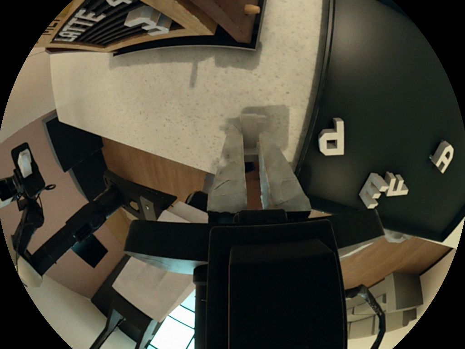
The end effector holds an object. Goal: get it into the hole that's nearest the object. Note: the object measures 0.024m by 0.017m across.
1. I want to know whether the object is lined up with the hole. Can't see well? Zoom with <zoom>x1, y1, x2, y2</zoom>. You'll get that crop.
<zoom>210, 100, 320, 210</zoom>
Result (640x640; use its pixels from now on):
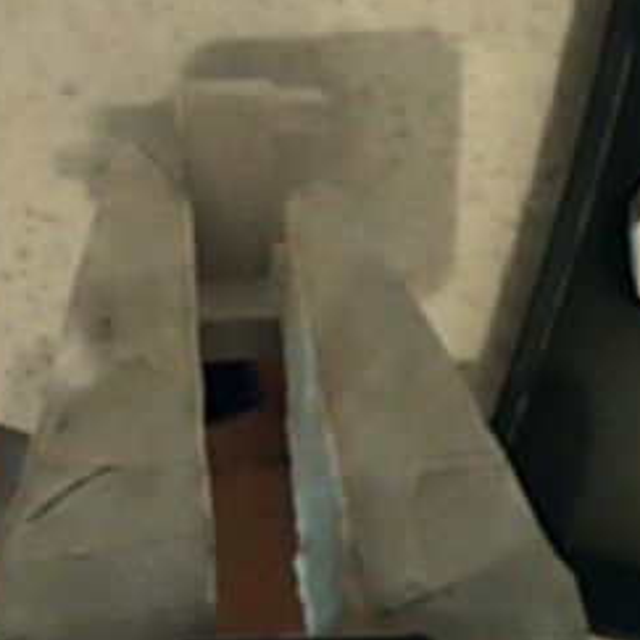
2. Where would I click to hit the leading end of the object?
(249, 310)
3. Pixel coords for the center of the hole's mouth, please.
(182, 380)
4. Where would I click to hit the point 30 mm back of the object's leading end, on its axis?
(251, 85)
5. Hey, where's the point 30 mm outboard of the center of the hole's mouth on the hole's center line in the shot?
(129, 162)
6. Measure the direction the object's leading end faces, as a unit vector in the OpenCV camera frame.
[0.05, 0.80, 0.60]
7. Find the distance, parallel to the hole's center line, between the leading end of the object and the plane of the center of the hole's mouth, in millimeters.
7.1 mm
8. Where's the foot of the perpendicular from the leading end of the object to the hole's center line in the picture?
(170, 332)
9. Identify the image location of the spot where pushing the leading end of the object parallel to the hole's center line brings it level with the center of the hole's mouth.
(258, 358)
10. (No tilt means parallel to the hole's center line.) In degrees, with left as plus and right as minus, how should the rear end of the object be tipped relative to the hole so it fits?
+10°
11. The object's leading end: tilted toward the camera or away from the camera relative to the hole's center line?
Away
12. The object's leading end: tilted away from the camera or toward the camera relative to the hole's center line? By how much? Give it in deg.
Away, 7 deg
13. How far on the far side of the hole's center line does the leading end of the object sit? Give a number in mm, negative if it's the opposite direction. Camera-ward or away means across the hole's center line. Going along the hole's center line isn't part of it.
+1.7
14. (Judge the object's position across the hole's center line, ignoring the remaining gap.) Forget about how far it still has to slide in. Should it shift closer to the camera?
Yes
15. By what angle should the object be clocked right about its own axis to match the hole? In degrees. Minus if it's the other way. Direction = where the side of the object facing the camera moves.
0
